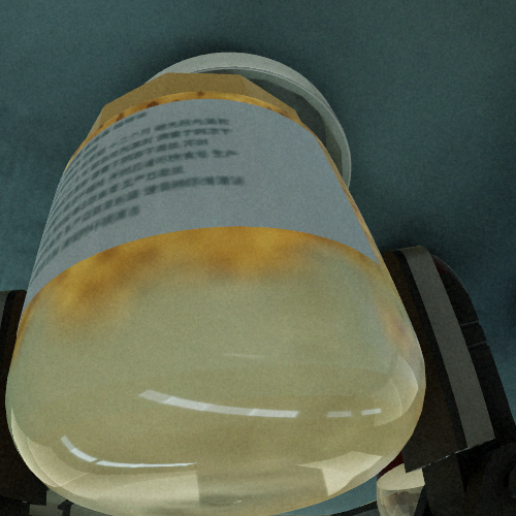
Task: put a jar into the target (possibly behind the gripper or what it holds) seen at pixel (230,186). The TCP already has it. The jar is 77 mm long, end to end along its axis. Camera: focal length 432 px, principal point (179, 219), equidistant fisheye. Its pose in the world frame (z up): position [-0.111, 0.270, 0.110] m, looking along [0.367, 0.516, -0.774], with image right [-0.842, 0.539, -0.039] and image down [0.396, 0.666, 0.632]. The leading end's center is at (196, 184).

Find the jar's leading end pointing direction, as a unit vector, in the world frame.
[0.04, -0.06, -1.00]
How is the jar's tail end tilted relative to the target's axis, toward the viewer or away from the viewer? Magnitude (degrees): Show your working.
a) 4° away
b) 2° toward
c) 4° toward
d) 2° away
Leading end at (196, 184)
50 mm back along its center line: (212, 352)
If it were straight, that would be at (193, 347)
The difference has a component of 5.7 px away from the viewer
At about 3.1 px/mm, that's 5.7 / 3.1 = 1.8 mm
Its tail end leans asin(1.8 / 50) = 2° that way, so its leading end points toward the viewer
=> d
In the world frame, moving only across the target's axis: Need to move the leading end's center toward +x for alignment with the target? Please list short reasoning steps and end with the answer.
Move to the right ≈ 9.0 mm, along [-0.88, 0.47, 0.00]
Move away from the viewer ≈ 5.4 mm, along [0.47, 0.88, 0.00]
x: 9.0 × -0.88 + 5.4 × 0.47 = -5.4 mm
=> no
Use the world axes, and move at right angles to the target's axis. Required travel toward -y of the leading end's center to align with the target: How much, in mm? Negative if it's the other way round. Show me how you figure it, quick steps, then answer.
Move to the right ≈ 9.0 mm, along [-0.88, 0.47, 0.00]
Move away from the viewer ≈ 5.4 mm, along [0.47, 0.88, 0.00]
y: 9.0 × 0.47 + 5.4 × 0.88 = 9.0 mm
=> -9.0
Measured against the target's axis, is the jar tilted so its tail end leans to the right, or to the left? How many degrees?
right, 4°
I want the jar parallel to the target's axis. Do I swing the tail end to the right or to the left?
left
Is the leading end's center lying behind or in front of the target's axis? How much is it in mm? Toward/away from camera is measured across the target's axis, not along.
in front, 5.4 mm
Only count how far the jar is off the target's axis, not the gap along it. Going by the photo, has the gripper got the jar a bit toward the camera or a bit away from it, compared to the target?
A bit toward the camera, 5.4 mm.
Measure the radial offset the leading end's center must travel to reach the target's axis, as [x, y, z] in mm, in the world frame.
[-5.4, 8.9, 0.0]
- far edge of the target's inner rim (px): (230, 268)
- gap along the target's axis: 5.8 mm
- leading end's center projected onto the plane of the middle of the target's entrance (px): (196, 172)
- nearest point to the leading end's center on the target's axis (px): (231, 199)
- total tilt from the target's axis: 4°
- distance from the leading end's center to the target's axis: 10.4 mm
